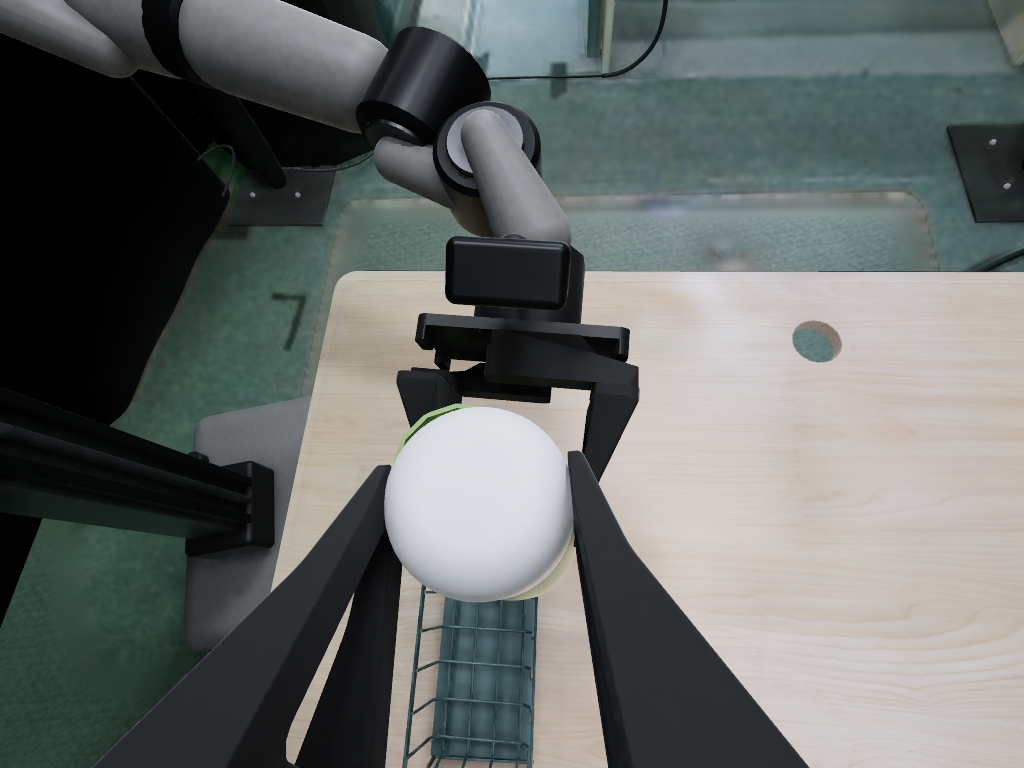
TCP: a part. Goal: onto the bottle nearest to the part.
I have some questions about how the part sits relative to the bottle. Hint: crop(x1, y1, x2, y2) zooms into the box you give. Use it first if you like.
crop(320, 300, 720, 700)
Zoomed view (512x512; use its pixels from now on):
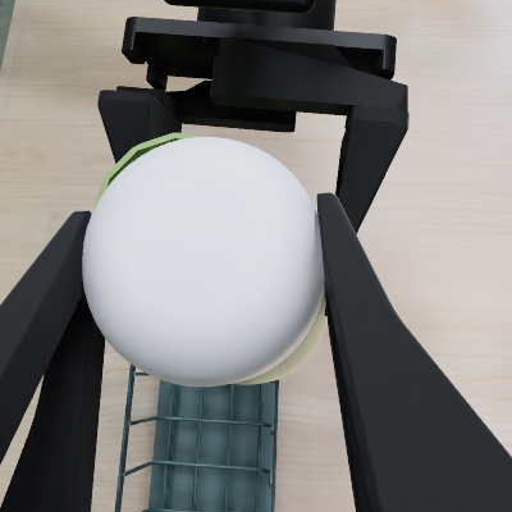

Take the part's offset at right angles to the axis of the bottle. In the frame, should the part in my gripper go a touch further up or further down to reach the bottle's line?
up

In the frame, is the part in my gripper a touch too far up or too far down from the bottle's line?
down

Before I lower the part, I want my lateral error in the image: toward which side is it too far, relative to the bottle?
The right.

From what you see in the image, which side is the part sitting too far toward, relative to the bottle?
The right

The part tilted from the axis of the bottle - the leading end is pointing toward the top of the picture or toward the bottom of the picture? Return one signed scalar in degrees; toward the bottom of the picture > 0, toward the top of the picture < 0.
-1
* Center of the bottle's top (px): (175, 213)
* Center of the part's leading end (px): (218, 269)
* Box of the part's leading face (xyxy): [114, 166, 325, 384]
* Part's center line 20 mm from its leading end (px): (203, 254)
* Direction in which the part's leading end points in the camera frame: [0.09, 0.35, 0.93]
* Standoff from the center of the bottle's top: 5.1 mm
